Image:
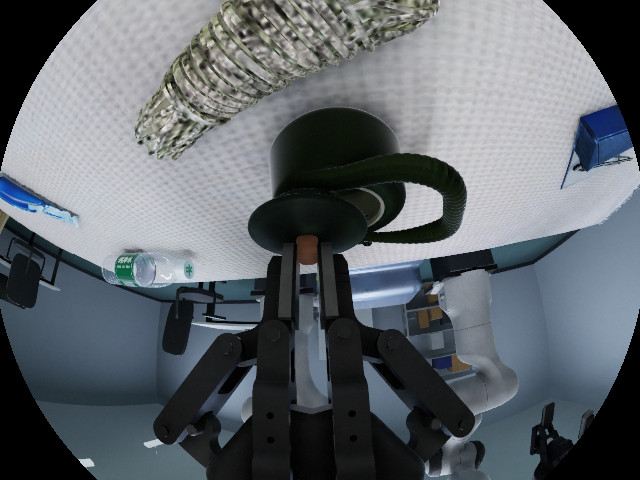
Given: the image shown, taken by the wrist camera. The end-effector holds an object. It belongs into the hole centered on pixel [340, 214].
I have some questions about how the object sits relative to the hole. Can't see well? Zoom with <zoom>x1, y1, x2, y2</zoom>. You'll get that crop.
<zoom>110, 20, 420, 330</zoom>
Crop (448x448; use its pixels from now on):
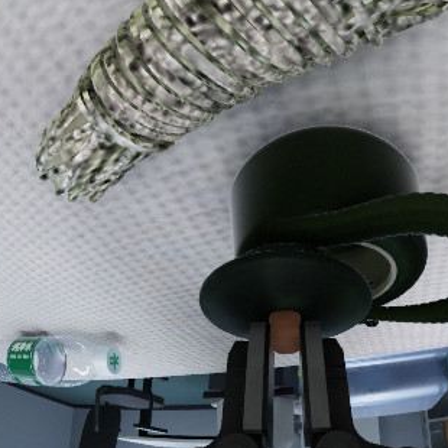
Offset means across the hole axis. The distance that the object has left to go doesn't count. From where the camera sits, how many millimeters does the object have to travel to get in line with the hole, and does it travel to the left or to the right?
19.3 mm, to the right
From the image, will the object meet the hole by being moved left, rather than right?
No
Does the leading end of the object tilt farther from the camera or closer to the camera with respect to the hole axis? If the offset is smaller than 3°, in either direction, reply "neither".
neither
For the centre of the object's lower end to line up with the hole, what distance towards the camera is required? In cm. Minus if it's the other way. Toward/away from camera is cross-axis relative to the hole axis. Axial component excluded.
-2.00
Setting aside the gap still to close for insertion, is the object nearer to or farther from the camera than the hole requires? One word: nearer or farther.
nearer
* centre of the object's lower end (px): (285, 279)
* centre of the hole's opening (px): (333, 280)
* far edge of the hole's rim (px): (332, 308)
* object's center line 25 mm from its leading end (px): (285, 341)
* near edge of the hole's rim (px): (335, 242)
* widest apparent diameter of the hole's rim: 118 px
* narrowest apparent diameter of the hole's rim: 63 px
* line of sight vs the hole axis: 58°
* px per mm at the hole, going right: 2.3
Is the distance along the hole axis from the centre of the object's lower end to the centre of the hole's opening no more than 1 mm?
no
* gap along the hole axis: 1.10 cm
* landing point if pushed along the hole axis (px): (285, 255)
